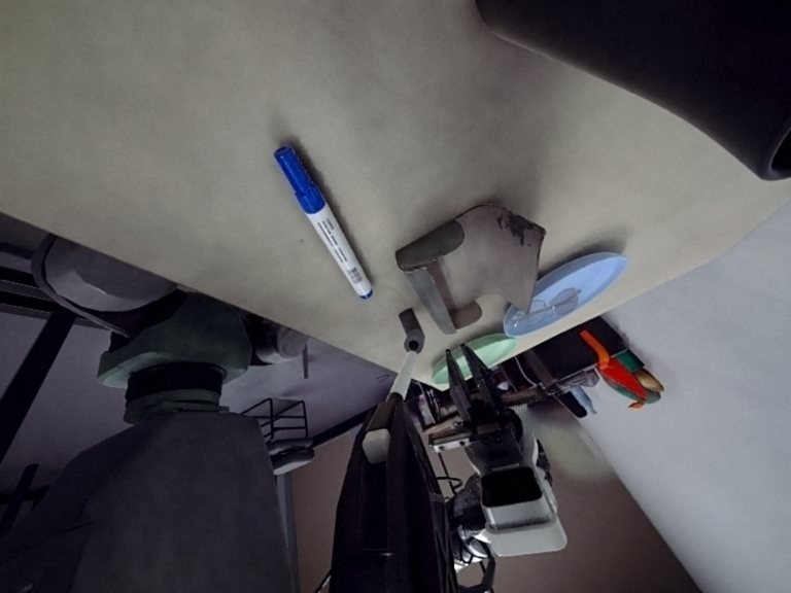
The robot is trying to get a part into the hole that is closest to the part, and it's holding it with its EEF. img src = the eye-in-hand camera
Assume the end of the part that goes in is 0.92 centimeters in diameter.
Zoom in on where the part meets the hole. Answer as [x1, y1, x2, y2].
[350, 300, 460, 410]
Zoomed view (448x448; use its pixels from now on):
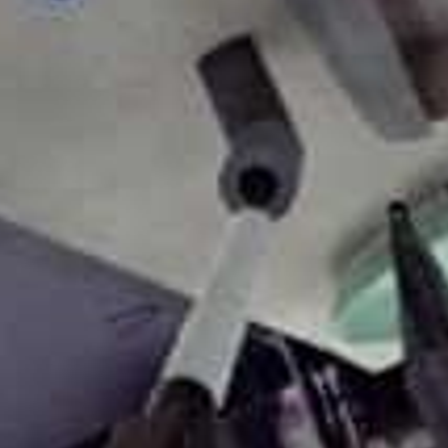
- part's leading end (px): (255, 219)
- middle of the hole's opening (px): (257, 185)
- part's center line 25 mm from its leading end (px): (237, 268)
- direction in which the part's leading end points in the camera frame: [0.21, -0.14, 0.97]
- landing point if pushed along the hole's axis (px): (265, 190)
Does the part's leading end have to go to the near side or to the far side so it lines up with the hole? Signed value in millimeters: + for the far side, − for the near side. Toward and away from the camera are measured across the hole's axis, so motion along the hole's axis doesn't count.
0
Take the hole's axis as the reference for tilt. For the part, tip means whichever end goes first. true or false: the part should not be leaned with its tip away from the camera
false
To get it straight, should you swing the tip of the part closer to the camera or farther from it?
farther
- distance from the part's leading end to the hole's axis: 2 mm
